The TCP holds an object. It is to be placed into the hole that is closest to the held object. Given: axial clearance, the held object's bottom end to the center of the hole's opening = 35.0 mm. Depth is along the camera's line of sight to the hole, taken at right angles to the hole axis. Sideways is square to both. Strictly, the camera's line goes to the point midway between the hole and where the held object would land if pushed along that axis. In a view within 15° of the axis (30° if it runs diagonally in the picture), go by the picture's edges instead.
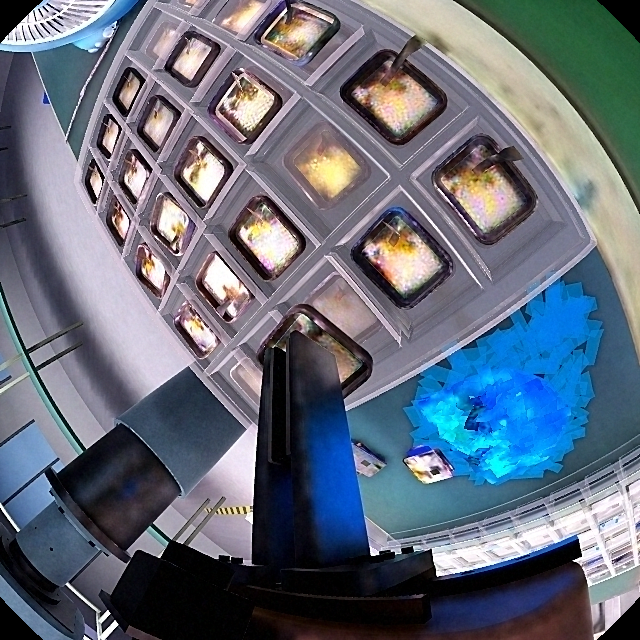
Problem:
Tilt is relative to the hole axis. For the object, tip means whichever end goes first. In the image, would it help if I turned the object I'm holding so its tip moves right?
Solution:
Yes

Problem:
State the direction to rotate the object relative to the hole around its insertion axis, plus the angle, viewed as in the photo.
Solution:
clockwise, 7°

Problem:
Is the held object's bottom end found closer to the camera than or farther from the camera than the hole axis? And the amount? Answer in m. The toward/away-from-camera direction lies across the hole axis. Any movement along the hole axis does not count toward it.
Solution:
Closer, 0.004 m

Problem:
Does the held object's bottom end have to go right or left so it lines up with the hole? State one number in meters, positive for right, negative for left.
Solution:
-0.003

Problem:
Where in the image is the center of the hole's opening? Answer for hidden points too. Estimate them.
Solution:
(333, 325)

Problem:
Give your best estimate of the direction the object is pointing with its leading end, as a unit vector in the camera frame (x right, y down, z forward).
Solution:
[0.24, -0.42, 0.87]

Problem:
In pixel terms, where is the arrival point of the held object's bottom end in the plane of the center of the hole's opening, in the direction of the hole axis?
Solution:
(341, 325)

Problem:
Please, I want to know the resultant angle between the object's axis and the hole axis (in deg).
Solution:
10°
